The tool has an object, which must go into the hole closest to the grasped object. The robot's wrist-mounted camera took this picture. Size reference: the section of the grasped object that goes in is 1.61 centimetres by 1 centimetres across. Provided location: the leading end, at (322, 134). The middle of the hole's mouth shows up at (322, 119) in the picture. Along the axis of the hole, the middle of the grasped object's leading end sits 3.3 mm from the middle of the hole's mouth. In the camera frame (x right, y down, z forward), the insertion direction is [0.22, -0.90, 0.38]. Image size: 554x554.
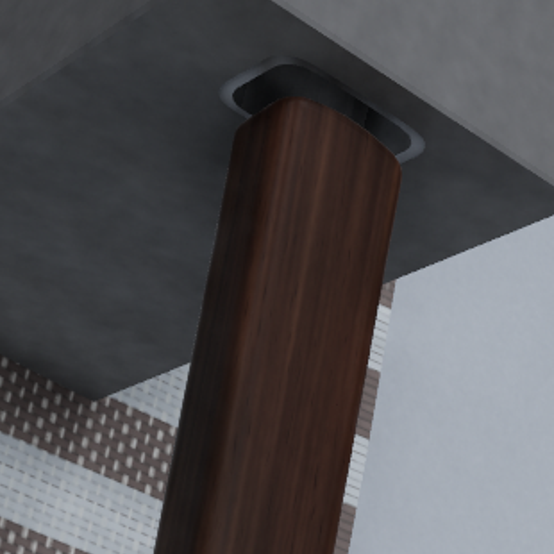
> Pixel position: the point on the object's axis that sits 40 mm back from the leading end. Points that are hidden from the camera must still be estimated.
(254, 492)
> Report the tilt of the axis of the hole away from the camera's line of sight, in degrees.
57°
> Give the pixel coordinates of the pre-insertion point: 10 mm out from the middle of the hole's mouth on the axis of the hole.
(303, 203)
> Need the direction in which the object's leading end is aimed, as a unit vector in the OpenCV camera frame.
[0.19, -0.88, 0.45]
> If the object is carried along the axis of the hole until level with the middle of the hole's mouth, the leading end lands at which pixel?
(328, 106)
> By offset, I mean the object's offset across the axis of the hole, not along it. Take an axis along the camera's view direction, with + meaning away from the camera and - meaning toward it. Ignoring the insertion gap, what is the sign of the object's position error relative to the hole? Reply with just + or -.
-
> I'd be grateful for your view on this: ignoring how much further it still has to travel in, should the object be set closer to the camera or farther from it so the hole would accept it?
farther
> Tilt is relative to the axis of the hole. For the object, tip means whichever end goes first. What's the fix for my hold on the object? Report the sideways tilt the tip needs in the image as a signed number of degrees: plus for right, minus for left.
2°
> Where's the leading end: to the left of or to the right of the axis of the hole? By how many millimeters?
0 mm
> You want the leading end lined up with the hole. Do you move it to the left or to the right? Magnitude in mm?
0 mm
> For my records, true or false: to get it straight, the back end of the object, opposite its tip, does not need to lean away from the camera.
False
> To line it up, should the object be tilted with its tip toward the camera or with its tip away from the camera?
Tilt it 4° with its tip toward the camera.
